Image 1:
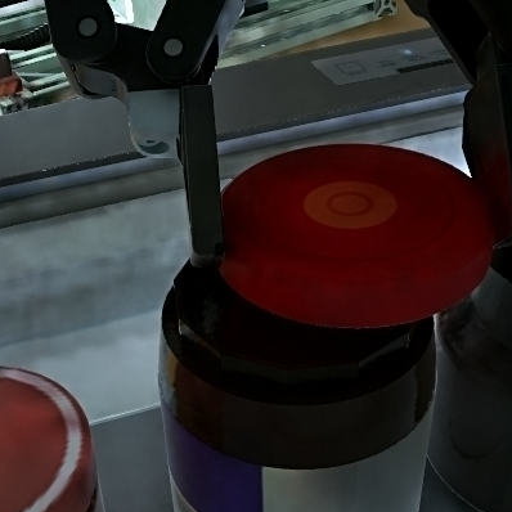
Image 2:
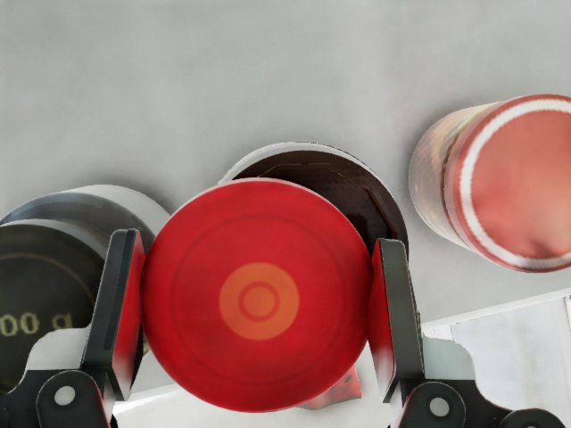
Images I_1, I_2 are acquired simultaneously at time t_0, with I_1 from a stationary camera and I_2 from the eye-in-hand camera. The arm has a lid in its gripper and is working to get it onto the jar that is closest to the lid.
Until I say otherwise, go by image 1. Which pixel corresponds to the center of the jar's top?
(294, 285)
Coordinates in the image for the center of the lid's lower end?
(348, 243)
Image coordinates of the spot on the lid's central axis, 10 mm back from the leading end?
(349, 207)
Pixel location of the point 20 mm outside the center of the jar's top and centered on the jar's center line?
(296, 213)
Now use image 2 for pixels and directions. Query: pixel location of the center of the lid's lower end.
(258, 290)
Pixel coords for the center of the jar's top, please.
(307, 260)
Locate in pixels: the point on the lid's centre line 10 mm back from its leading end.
(259, 300)
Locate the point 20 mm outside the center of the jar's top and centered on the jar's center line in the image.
(313, 275)
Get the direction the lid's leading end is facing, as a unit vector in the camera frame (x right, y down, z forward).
[-0.06, -0.13, 0.99]
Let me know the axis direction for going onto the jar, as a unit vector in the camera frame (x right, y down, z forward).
[-0.04, -0.11, 0.99]
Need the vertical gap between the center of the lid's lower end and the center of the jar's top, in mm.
5.1 mm
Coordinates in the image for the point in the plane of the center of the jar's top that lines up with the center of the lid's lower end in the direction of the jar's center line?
(258, 286)
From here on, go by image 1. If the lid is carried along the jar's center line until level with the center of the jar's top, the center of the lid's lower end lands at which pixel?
(347, 261)
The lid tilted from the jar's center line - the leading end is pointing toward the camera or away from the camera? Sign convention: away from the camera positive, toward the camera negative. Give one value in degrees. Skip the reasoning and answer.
-1
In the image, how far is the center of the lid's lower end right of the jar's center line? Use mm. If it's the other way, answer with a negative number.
12.1
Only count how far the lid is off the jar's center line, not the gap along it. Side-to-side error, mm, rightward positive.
12.1 mm
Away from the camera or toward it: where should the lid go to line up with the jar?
Toward it
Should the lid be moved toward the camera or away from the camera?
toward the camera
